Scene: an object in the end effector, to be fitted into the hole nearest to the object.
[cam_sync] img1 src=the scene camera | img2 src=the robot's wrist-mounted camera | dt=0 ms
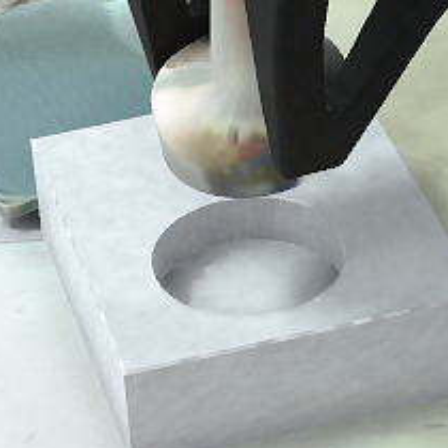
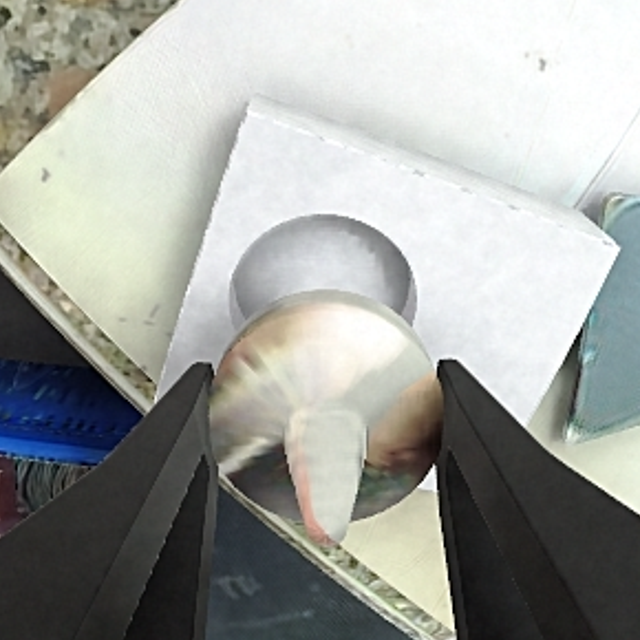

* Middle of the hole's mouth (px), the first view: [248, 255]
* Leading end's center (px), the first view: [258, 135]
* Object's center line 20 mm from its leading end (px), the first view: [241, 54]
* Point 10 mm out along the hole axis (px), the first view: [245, 214]
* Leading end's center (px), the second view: [325, 392]
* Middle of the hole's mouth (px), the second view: [322, 304]
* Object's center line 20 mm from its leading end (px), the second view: [326, 448]
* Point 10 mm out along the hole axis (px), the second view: [323, 326]
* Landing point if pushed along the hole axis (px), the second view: [323, 321]
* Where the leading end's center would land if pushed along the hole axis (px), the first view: [264, 247]

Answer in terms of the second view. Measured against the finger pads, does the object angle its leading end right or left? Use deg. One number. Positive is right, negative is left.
0

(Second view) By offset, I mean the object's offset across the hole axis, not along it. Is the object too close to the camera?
No.

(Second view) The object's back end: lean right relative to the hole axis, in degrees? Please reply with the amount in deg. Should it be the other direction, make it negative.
-1

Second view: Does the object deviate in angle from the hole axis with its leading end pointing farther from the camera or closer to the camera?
Farther

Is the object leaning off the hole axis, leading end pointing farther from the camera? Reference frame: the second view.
Yes

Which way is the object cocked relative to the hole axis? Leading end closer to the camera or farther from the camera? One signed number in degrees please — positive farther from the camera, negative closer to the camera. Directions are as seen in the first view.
6

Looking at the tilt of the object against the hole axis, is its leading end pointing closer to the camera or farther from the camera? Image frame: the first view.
Farther
